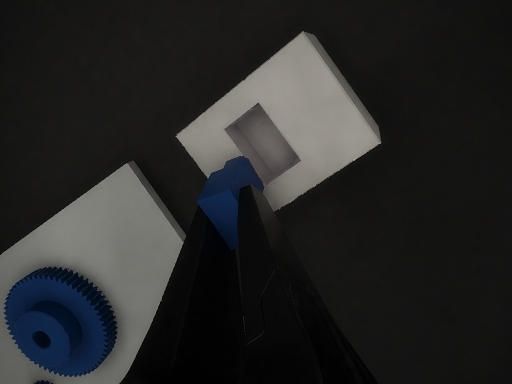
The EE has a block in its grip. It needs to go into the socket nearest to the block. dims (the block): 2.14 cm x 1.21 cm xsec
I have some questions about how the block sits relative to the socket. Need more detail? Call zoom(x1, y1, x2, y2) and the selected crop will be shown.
zoom(110, 70, 370, 330)
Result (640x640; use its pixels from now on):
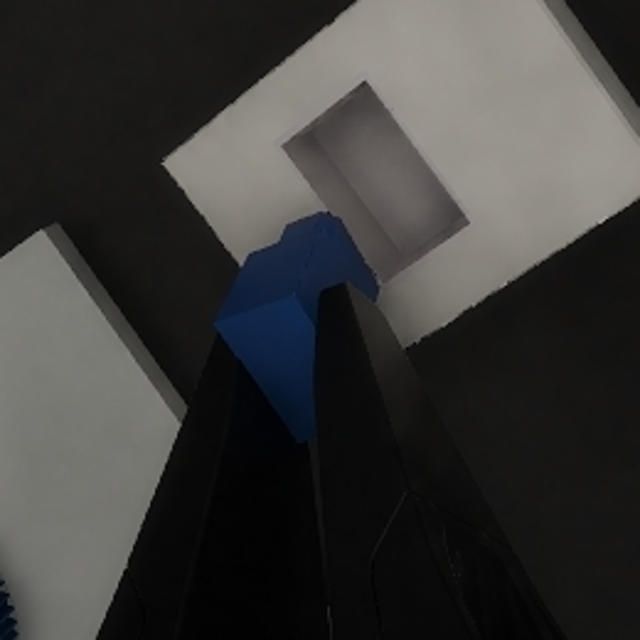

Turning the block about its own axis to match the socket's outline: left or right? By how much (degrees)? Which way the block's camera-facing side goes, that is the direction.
left, 14°

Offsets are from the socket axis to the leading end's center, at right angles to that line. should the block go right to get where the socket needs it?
yes

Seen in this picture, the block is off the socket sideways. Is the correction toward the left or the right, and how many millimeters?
Toward the right, 5 mm

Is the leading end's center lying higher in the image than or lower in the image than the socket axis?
lower

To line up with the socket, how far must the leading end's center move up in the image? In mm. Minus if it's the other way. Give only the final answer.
+11

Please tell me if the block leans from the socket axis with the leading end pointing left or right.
left

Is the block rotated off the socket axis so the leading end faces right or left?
left

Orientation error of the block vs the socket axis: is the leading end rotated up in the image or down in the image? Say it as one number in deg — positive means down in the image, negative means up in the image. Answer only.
-17

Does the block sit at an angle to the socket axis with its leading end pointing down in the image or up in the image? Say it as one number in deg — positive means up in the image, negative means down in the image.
+17

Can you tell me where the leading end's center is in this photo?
(337, 261)

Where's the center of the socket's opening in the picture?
(374, 184)

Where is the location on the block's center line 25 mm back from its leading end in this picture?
(298, 365)

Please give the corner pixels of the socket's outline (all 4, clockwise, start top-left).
(280, 145), (365, 79), (471, 223), (383, 284)

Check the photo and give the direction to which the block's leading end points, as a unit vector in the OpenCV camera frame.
[0.18, -0.56, 0.81]

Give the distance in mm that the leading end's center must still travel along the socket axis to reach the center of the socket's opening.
4 mm

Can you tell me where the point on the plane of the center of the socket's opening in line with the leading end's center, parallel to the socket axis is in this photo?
(344, 254)

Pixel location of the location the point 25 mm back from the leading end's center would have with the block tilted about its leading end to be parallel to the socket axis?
(287, 313)
